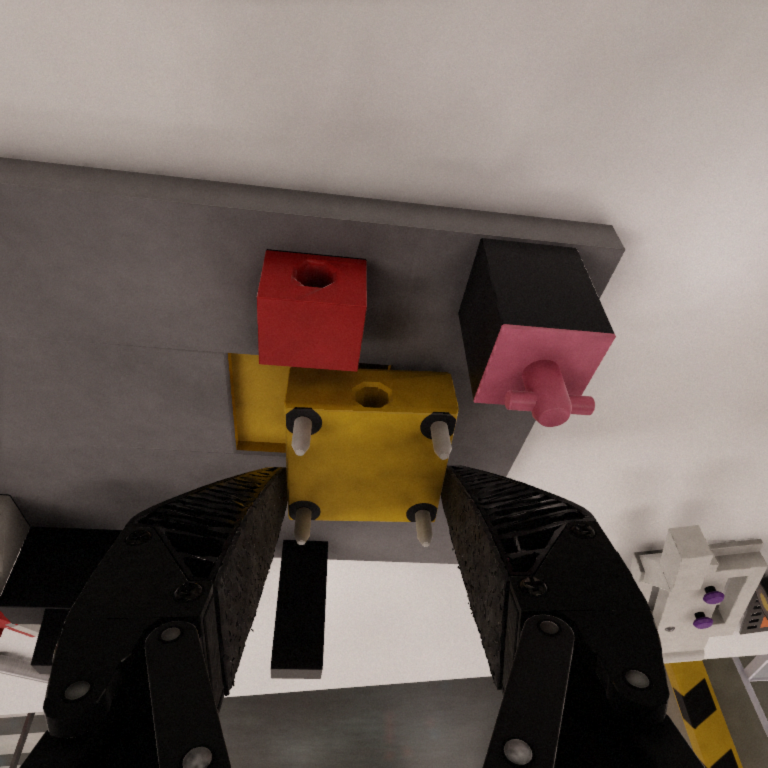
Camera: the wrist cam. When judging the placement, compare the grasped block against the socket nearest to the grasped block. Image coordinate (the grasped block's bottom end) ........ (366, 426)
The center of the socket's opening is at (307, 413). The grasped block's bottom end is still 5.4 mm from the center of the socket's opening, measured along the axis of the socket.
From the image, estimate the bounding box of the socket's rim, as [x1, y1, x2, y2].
[224, 353, 393, 461]

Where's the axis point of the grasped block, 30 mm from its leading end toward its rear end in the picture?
(368, 501)

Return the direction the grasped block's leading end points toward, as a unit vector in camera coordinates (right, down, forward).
[-0.04, -0.62, 0.79]

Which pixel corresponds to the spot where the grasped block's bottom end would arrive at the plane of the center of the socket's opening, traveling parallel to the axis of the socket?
(366, 412)

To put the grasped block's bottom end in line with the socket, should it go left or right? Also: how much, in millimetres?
Left, 18.5 mm

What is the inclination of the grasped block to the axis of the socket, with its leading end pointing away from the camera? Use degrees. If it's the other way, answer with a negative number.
9.4

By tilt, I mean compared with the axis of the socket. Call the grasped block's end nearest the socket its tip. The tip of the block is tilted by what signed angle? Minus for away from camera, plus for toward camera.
-9.4°

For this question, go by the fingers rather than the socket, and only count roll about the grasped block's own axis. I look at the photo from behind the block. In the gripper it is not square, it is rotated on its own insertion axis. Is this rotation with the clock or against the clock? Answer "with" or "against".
with

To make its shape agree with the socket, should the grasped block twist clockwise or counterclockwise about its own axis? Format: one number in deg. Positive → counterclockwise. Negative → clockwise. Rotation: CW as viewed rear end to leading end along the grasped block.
-2.8

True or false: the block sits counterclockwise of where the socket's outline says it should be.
True.

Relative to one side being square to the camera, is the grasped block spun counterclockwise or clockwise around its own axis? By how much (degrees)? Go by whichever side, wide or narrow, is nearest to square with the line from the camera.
Clockwise, 4.6 deg

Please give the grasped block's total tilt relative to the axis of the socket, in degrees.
9.4 deg
